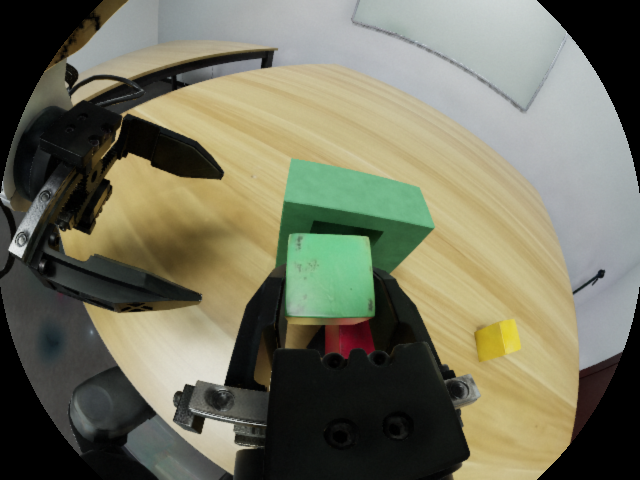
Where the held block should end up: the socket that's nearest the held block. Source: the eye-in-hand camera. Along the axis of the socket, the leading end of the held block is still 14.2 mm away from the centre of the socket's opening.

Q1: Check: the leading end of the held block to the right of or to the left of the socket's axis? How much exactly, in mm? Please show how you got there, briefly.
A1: Leading end at (325, 250), socket at (340, 246)
Gap along the axis ≈ 14.2 mm
Pushed straight in, it lands at (325, 230)
Its miss has a component of 14.1 px to the left
Scale that way ≈ 1.6 px/mm
Offset = 14.1 / 1.6 = 8.8 mm
Answer: 8.8 mm left

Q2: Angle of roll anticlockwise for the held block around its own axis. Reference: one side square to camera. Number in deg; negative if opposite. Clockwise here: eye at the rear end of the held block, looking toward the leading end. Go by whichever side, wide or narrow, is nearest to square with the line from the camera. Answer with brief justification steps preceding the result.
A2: Across its leading end, its midline runs from (289, 248) to (360, 251)
Square to the camera, that would run from (290, 250) to (360, 249)
So it's rolled about 7° clockwise
Answer: -7

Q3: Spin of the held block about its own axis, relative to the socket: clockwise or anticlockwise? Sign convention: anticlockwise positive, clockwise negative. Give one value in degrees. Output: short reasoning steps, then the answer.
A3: Across its leading end, its midline runs from (289, 248) to (360, 251)
Matched to the socket, that would run from (289, 246) to (358, 253)
So it's rolled about 8° anticlockwise
Answer: +8

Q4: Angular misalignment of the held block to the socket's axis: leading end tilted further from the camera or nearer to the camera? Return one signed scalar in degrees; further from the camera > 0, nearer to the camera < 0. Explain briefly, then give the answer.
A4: Leading end at (325, 250)
30 mm back along its center line: (325, 304)
If it were straight, that would be at (325, 301)
The difference has a component of 3.2 px further from the camera
At about 0.66 px/mm, that's 3.2 / 0.66 = 4.8 mm
Its rear end leans asin(4.8 / 30) = 9° that way, so its leading end points nearer to the camera
Answer: -9

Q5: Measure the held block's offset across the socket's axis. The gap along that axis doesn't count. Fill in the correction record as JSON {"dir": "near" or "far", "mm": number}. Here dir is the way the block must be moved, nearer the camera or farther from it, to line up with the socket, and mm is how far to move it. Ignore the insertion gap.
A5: {"dir": "far", "mm": 18.0}

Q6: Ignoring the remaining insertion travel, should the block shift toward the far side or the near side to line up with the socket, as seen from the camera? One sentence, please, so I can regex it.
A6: It should shift toward the far side.

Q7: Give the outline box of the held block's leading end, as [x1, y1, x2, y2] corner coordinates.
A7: [288, 232, 370, 263]

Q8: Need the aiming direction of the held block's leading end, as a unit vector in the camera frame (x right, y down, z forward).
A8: [0.00, -0.90, 0.44]

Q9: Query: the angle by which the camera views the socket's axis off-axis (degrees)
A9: 56
